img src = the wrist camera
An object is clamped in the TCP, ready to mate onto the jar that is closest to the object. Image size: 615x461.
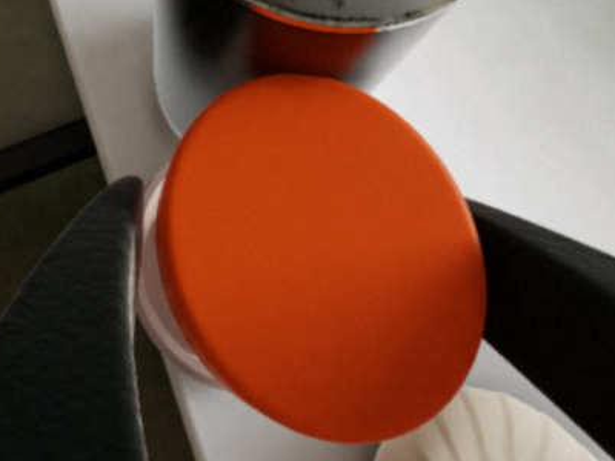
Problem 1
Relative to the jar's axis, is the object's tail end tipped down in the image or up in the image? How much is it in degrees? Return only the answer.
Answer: 0 degrees
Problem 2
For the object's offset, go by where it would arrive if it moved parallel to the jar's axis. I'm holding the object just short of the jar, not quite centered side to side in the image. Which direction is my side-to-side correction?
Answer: Leftward.
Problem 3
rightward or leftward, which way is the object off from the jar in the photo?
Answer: rightward
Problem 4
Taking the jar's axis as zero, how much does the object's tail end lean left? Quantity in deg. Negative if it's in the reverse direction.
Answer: -3
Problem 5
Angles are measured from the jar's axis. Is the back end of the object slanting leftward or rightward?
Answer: It slants rightward.
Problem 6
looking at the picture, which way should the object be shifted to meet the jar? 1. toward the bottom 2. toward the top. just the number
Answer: 2
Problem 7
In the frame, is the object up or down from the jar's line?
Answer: It's down from the line in the frame.
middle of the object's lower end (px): [296, 240]
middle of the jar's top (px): [234, 252]
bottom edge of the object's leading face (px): [325, 429]
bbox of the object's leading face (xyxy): [155, 96, 443, 429]
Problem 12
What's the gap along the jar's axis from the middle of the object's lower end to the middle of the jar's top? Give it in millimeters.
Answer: Can't tell exactly from nearly end-on: roughly 33 to 52 mm. A look from the side would settle it.
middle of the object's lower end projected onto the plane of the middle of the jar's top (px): [268, 257]
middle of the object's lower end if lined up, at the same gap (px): [253, 234]
